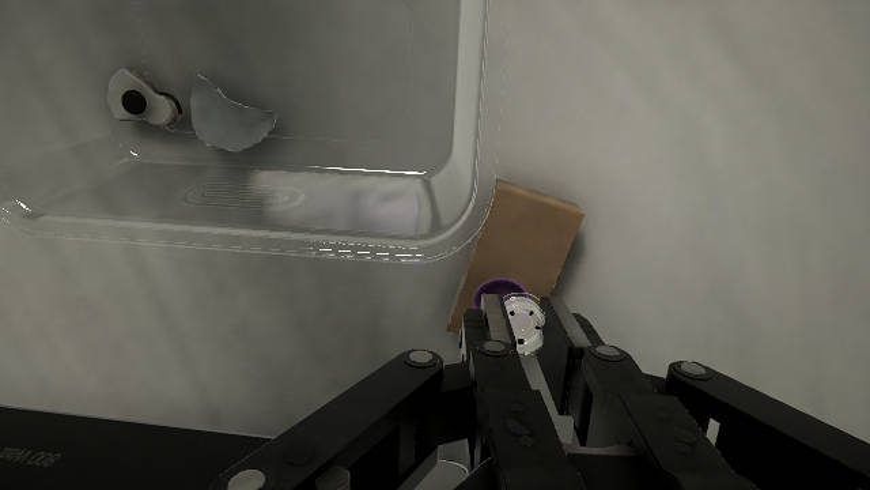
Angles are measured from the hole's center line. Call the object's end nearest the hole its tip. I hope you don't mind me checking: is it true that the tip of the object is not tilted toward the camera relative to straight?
Yes
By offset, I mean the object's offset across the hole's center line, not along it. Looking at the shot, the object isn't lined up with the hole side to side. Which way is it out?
Right
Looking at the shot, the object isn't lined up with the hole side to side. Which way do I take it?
Left
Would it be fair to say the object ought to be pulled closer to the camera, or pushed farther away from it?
pushed
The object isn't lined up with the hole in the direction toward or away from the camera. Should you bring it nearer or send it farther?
Farther
